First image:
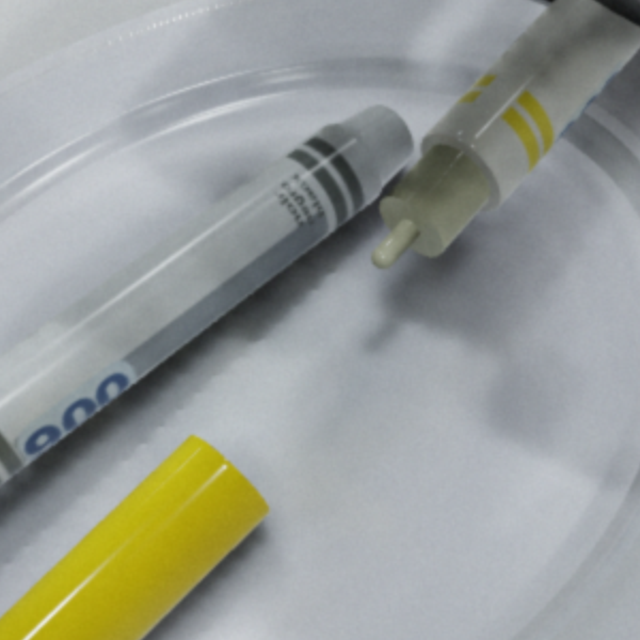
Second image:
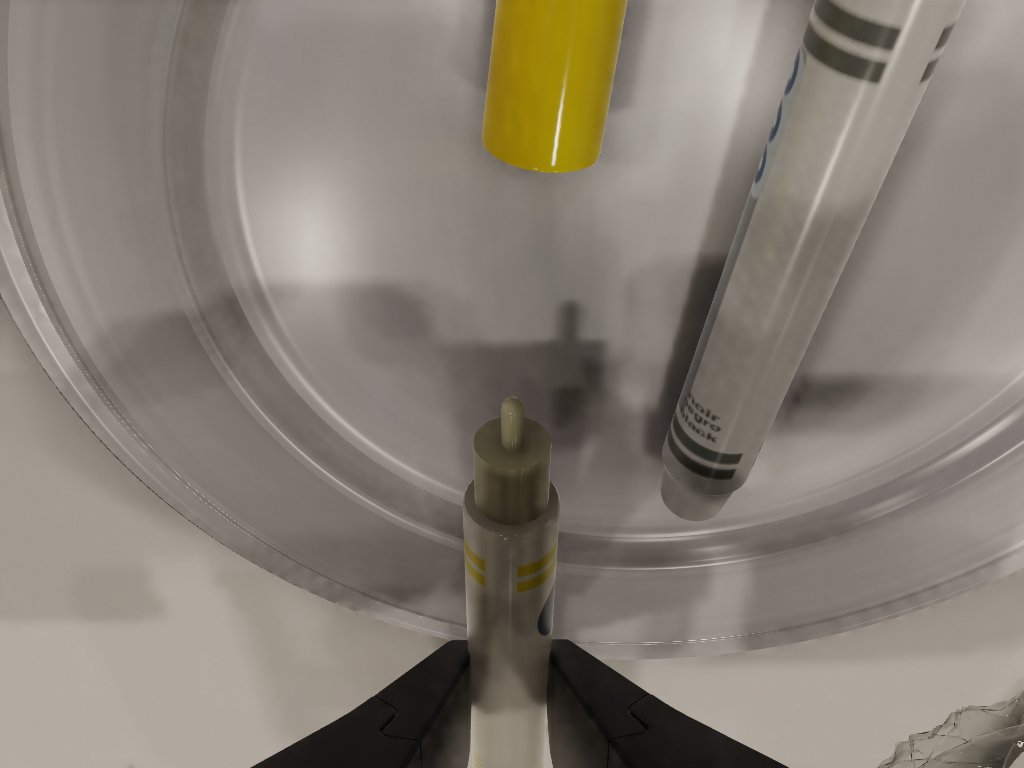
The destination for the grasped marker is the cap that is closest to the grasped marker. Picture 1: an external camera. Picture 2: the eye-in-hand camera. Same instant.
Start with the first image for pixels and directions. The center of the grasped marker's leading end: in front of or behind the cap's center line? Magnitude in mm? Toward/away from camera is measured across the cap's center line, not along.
7 mm in front

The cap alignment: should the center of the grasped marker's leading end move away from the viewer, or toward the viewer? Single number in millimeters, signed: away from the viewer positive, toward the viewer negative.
7
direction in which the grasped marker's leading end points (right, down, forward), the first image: [-0.57, 0.72, -0.40]
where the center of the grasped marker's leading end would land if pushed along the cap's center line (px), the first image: (199, 432)
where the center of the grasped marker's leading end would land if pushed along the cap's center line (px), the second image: (545, 182)
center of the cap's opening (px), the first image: (230, 473)
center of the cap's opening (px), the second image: (541, 145)
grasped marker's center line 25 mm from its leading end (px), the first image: (484, 147)

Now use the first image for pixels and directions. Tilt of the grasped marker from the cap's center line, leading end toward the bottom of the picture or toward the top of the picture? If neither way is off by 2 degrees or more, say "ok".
down

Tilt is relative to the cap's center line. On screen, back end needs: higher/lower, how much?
Lower, 4°
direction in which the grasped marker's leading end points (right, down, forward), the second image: [0.01, -0.77, -0.64]

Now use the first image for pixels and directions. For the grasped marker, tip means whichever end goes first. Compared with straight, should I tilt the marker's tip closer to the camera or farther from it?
Farther from the camera.

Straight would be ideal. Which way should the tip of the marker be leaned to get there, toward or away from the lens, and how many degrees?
Away from the lens, 5°
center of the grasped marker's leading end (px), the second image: (513, 399)
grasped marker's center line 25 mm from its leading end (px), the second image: (511, 525)
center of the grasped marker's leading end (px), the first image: (375, 265)
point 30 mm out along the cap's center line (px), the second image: (512, 344)
